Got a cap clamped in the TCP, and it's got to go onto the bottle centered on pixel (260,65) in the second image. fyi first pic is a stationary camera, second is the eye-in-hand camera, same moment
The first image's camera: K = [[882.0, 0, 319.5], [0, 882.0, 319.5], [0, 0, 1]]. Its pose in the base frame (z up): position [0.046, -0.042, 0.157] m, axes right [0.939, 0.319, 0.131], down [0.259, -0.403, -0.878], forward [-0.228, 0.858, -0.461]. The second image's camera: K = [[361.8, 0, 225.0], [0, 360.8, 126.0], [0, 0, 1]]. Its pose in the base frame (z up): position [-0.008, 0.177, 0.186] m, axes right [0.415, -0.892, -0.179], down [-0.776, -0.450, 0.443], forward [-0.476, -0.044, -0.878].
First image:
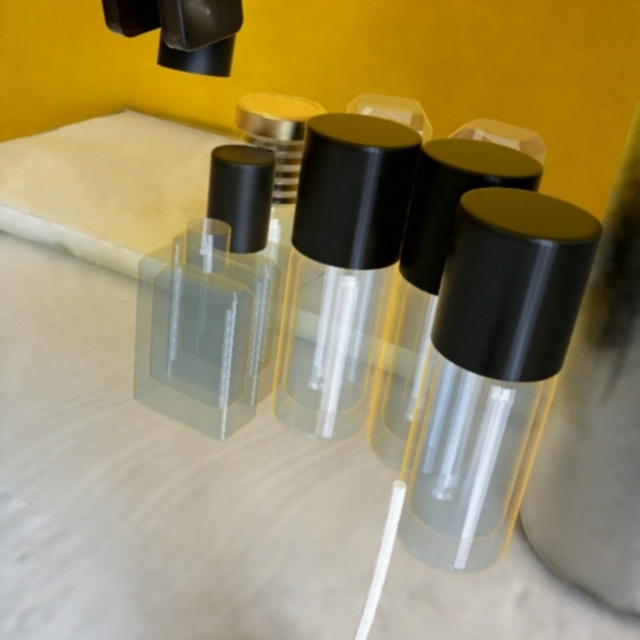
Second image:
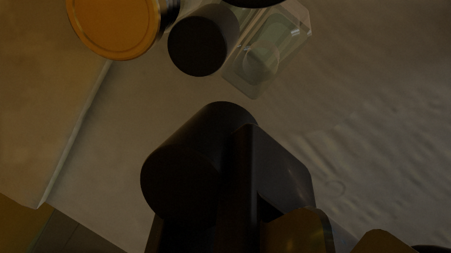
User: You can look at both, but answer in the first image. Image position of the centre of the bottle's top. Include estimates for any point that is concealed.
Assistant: (208, 226)
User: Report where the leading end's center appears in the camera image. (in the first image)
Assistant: (193, 69)
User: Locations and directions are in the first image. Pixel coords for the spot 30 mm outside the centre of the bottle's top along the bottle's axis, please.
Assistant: (216, 121)
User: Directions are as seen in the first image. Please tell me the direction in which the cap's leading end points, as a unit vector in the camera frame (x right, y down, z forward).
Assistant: [-0.18, 0.93, 0.33]
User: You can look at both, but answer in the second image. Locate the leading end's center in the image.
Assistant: (225, 136)
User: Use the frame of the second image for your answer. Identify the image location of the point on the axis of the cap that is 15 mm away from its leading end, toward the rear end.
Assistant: (205, 162)
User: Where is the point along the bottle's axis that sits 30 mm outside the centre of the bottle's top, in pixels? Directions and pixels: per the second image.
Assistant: (249, 96)
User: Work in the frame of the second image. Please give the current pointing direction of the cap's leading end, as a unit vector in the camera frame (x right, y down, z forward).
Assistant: [0.31, -0.37, 0.88]
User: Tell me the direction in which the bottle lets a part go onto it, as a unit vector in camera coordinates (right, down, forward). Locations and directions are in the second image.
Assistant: [0.18, -0.44, 0.88]
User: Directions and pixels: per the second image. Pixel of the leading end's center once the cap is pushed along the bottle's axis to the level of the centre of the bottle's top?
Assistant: (246, 82)
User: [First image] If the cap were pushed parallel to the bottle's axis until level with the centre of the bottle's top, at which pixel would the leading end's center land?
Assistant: (184, 218)
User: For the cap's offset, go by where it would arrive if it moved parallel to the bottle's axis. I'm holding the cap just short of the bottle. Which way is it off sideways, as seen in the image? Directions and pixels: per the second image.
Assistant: Left.
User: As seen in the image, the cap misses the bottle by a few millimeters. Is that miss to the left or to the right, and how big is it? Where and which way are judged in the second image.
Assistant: To the left, 2.6 mm
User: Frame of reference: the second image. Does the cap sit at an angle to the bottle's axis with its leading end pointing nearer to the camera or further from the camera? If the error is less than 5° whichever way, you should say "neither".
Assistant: neither
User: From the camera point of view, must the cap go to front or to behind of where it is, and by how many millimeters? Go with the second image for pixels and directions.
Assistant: To front, 7.9 mm
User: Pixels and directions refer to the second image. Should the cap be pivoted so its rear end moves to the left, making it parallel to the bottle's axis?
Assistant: no
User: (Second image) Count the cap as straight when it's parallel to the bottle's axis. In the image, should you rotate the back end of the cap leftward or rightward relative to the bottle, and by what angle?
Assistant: Rightward, 8°
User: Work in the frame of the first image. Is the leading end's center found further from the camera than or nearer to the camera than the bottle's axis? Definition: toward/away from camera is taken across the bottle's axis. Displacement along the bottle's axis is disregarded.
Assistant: further
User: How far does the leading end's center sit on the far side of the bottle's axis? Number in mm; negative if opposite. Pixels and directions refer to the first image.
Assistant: 4.7
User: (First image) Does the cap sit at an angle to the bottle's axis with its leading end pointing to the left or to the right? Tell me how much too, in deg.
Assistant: 3° left
